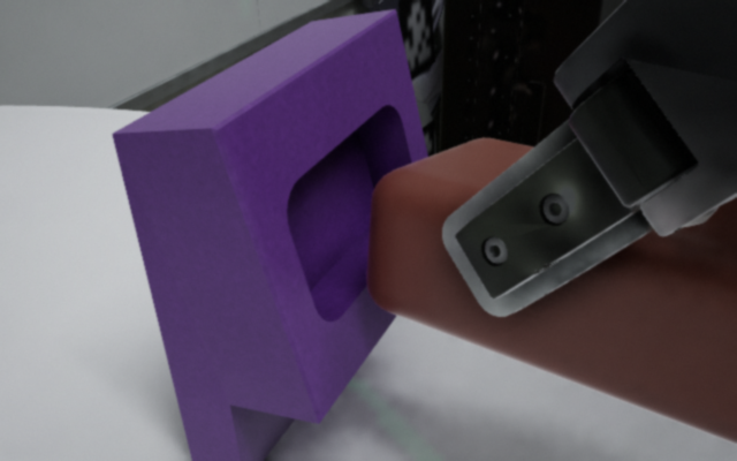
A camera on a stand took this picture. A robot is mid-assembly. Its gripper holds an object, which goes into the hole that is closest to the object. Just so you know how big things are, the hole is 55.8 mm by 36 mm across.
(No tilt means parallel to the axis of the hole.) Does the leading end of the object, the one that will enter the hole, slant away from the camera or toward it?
away

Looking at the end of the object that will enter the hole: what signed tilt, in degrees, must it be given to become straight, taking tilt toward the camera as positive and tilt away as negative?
2°

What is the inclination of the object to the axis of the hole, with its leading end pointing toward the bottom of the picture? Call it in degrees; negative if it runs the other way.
-13

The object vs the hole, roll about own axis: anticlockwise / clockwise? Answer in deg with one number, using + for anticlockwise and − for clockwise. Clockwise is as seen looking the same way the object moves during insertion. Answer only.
-14

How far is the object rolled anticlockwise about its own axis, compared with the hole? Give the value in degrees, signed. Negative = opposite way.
-14

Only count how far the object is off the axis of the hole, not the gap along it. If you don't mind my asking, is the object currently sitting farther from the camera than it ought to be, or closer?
farther

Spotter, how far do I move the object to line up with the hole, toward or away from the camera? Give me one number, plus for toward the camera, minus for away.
+14 mm

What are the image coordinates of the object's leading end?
(417, 212)

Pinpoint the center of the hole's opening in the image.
(363, 207)

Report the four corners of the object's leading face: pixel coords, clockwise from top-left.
(366, 180), (467, 142), (456, 237), (360, 293)

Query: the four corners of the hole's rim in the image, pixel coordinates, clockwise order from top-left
(278, 196), (396, 95), (423, 215), (325, 336)

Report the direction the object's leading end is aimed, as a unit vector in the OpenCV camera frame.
[-0.82, -0.26, 0.52]

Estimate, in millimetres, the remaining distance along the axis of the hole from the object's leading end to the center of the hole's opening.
8 mm

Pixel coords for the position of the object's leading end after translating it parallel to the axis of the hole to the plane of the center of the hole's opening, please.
(391, 211)

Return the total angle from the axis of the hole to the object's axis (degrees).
13°
